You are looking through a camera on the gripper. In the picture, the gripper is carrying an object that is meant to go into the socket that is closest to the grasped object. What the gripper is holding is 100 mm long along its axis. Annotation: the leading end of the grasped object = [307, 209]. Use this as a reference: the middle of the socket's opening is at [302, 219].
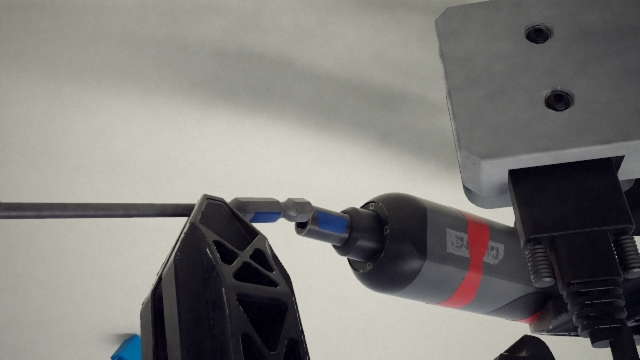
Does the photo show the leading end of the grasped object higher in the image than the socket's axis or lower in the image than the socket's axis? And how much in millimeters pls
higher, 3.2 mm

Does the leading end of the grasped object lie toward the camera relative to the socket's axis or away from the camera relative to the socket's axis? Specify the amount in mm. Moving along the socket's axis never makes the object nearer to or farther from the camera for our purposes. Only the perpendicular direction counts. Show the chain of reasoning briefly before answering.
Leading end at [307, 209], socket at [302, 219]
Gap along the axis ≈ 3.7 mm
Pushed straight in, it lands at [317, 212]
Its miss has a component of 12.7 px toward the camera
Scale that way ≈ 1.57 px/mm
Offset = 12.7 / 1.57 = 8.1 mm
Answer: toward, 8.1 mm

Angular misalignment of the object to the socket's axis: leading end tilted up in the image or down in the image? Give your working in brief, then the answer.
Leading end at [307, 209]
50 mm back along its center line: [154, 210]
If it were straight, that would be at [143, 165]
The difference has a component of 40.0 px down in the image
At about 3.99 px/mm, that's 40.0 / 3.99 = 10.0 mm
Its tail end leans asin(10.0 / 50) = 12° that way, so its leading end points up in the image
Answer: up

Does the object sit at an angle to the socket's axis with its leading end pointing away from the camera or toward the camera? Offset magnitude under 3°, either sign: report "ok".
away

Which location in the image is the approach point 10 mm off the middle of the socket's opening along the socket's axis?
[274, 212]
